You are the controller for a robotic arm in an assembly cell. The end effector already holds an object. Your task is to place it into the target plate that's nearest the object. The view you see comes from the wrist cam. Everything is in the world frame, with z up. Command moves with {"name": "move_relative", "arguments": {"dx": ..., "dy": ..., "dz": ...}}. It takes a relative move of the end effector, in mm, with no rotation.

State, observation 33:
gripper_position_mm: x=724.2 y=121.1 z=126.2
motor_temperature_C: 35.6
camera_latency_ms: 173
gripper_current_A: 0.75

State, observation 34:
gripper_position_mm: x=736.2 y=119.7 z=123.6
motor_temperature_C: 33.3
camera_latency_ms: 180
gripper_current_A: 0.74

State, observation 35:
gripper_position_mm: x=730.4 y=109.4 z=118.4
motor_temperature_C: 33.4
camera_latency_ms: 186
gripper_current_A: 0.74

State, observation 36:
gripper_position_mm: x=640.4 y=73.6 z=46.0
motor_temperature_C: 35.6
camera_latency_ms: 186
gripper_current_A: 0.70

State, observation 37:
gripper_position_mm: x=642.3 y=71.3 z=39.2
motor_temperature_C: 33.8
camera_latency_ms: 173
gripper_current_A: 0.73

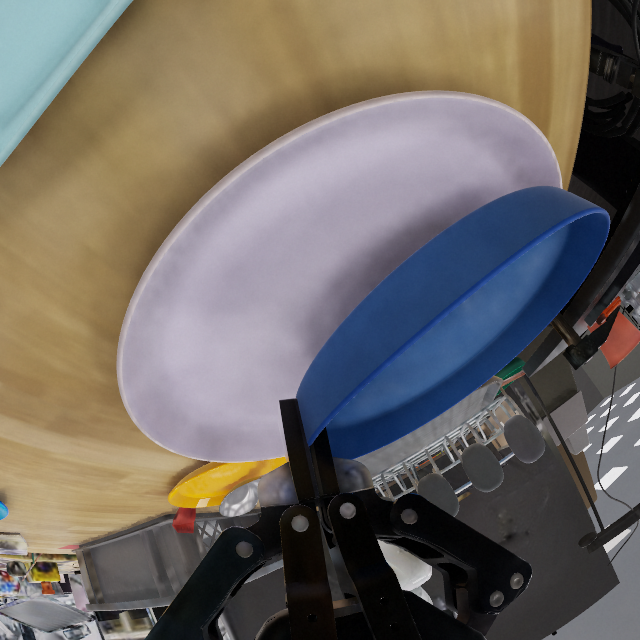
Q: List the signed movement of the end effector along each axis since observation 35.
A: x=-88.1 y=-38.1 z=-79.2
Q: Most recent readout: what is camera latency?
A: 173 ms
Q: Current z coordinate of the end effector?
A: 39.2
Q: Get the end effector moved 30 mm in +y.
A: {"name": "move_relative", "arguments": {"dx": 0.0, "dy": 30.0, "dz": 0.0}}
